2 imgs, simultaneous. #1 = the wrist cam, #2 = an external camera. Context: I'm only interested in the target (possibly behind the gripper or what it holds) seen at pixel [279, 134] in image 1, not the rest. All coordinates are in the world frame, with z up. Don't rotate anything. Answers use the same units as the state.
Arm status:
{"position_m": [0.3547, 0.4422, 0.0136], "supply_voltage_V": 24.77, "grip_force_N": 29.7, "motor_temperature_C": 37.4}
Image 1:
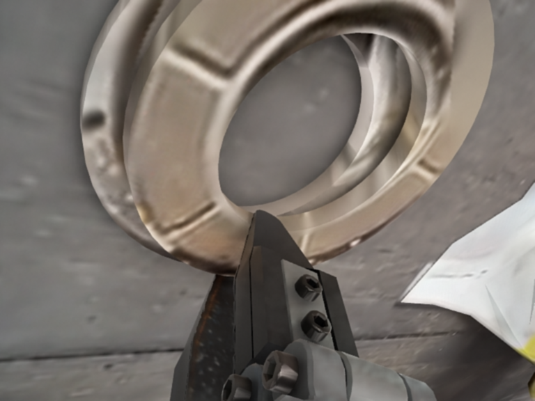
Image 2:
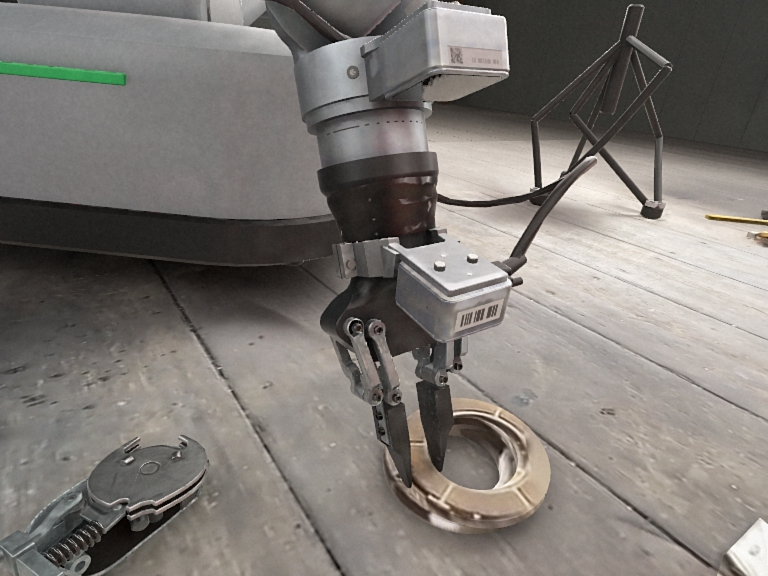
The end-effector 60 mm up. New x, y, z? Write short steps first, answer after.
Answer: Now at [0.3547, 0.4422, 0.0136]
Move by [0.0000, 0.0000, 0.0600]
x: 0.3547 + 0.0000 = 0.3547
y: 0.4422 + 0.0000 = 0.4422
z: 0.0136 + 0.0600 = 0.0736
So: [0.3547, 0.4422, 0.0736]
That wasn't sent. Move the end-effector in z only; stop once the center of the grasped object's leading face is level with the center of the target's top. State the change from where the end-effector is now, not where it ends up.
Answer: [0.0000, 0.0000, -0.0055]
